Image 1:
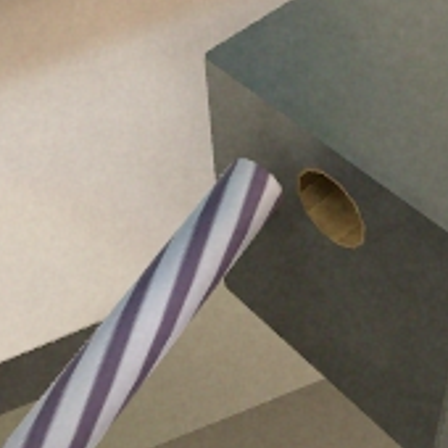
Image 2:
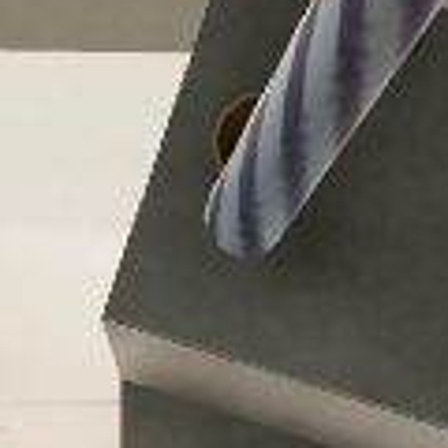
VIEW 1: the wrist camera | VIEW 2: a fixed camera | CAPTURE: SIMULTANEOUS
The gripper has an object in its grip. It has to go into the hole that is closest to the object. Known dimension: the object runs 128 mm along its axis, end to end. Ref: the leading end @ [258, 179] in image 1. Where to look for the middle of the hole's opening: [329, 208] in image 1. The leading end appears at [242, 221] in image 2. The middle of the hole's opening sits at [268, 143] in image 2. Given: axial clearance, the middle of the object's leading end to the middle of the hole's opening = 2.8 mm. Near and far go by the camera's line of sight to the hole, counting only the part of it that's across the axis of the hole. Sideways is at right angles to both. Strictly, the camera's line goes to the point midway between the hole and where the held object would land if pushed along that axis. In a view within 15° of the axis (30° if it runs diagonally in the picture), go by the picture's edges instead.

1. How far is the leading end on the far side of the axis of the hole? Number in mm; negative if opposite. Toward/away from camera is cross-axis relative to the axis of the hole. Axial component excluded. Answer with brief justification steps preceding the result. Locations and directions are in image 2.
Image 2: leading end at [242, 221], hole at [268, 143]
Image 1: leading end at [258, 179], hole at [329, 208]
Let g be the gap along the axis, d the offset away from image 2's camera, and s the offset to the right in image 2
s ≈ -0.8 mm
In image 2 it looks -7.6 mm out along the axis: 0.31 g + 0.95 d + 0.01 s = -7.6
In image 1 it looks 4.6 mm out along the axis: 0.88 g - 0.27 d + 0.39 s = 4.6
Solving: g = 2.8 mm, d = -8.9 mm
Final answer: -8.9

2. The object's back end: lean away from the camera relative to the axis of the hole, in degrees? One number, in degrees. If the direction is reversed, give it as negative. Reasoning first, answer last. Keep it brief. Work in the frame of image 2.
Leading end at [242, 221]
30 mm back along its center line: [342, 55]
If it were straight, that would be at [264, 117]
The difference has a component of 82.0 px further from the camera
At about 13.33 px/mm, that's 82.0 / 13.33 = 6.2 mm
Its back end leans asin(6.2 / 30) = 12° that way, so its leading end points nearer to the camera
Final answer: 12
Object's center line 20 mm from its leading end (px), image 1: [155, 310]
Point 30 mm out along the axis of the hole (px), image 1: [119, 368]
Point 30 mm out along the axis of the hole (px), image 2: [296, 19]
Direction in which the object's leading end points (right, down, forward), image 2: [-0.19, 0.34, 0.92]
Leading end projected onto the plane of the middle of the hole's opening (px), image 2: [240, 228]
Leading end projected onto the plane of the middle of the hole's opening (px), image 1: [275, 166]
